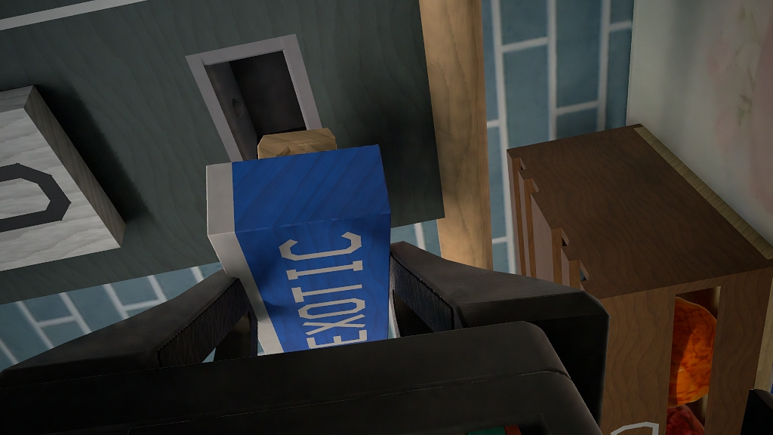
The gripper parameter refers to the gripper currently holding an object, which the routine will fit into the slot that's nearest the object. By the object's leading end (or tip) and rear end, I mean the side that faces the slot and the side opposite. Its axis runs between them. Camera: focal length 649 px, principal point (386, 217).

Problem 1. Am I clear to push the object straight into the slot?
Not yet. Tilt the object's rear end 3 degrees left and 13 degrees to the near side, pivoting on its leading end. Turn it 7 degrees counterclockwise, as seen from its rear end. Move the object 9.0 mm left and 2.7 mm to the near side. Then guide it straight in.
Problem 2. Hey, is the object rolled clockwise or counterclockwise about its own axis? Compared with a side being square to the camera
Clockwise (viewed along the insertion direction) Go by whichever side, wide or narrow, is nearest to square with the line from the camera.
counterclockwise
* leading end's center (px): (303, 174)
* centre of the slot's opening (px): (268, 123)
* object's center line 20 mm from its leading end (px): (311, 241)
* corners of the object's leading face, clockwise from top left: (260, 133), (329, 125), (339, 208), (282, 215)
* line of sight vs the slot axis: 38 degrees
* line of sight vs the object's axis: 56 degrees
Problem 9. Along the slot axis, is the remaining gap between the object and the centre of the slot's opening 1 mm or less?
no
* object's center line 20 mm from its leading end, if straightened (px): (307, 230)
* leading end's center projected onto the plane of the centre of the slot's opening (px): (301, 130)
